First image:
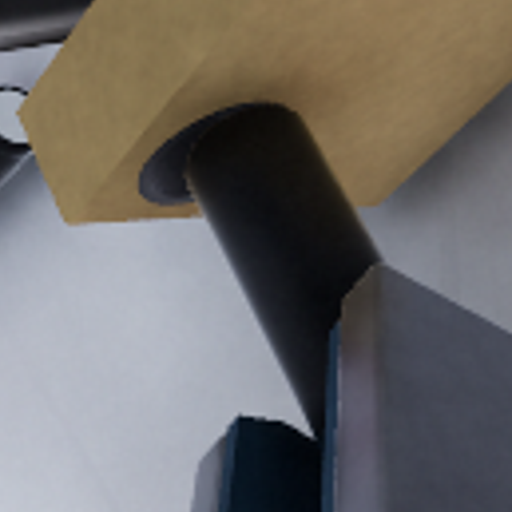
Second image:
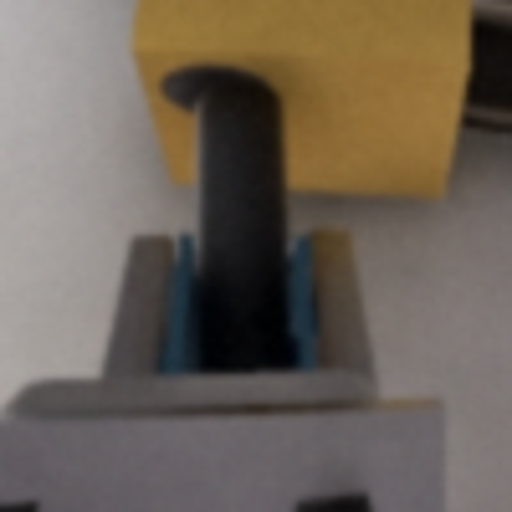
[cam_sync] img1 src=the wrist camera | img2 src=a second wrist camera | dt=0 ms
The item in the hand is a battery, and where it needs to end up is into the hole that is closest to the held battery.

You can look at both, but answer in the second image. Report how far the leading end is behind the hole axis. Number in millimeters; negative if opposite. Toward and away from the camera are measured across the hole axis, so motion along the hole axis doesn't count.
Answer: 0.0
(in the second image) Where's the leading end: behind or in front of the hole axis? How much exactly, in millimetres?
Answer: 0.0 mm
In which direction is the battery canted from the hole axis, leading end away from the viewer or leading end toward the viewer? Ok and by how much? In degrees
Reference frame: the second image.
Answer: Away, 8 deg
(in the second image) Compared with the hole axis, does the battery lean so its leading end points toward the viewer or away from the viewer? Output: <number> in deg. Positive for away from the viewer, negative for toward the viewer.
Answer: 8
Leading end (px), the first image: (239, 139)
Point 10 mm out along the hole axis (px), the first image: (256, 230)
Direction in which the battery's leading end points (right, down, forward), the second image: [-0.01, -0.91, 0.42]
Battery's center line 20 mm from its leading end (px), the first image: (317, 284)
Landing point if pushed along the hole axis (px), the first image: (237, 135)
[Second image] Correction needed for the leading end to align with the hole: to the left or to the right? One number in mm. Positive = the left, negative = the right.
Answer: 3.5
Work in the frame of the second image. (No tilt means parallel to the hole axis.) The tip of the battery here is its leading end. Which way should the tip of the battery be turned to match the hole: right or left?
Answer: Right
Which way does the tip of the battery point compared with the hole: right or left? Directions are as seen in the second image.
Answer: Left
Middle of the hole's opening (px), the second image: (218, 92)
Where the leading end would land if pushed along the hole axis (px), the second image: (240, 94)
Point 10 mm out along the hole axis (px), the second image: (212, 148)
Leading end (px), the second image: (239, 97)
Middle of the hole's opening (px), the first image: (217, 155)
